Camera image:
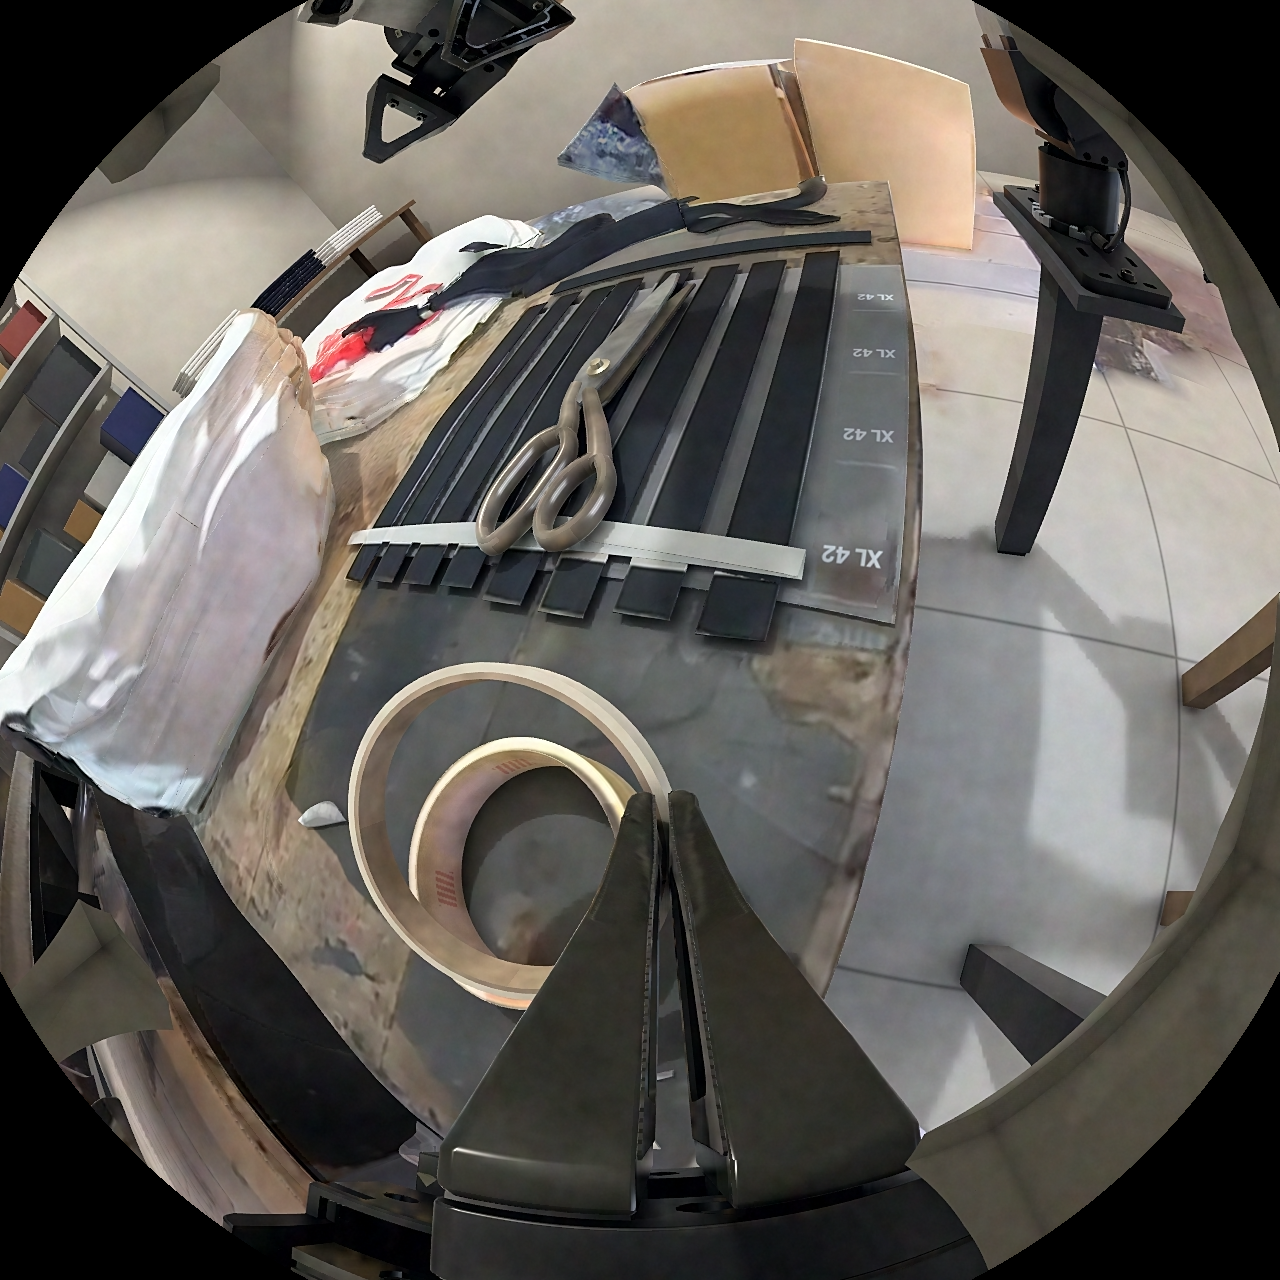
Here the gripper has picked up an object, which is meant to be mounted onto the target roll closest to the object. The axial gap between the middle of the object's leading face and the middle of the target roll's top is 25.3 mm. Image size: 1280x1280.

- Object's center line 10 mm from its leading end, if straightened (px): [483, 830]
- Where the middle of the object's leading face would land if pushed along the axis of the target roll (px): [560, 841]
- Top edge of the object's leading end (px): [500, 664]
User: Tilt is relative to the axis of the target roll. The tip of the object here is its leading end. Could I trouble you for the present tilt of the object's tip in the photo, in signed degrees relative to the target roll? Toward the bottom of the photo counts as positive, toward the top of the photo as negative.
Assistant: -21°
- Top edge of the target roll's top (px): [513, 735]
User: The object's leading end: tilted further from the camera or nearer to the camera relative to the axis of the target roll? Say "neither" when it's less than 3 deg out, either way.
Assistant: Further
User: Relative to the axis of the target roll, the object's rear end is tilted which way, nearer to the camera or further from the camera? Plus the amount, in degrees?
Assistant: Nearer, 14 deg
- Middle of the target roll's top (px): [502, 872]
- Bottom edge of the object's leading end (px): [524, 975]
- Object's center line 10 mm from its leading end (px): [492, 845]
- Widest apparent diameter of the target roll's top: 273 px
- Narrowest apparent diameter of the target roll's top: 228 px
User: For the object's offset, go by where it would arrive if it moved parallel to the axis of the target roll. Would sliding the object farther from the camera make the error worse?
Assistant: No
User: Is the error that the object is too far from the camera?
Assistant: No
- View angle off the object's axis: 29 deg
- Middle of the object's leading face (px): [508, 834]
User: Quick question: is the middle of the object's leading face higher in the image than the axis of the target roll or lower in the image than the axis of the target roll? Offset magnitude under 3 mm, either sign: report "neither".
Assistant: Higher
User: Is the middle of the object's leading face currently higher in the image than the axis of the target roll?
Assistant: Yes
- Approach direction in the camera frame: [0.39, 0.41, 0.83]
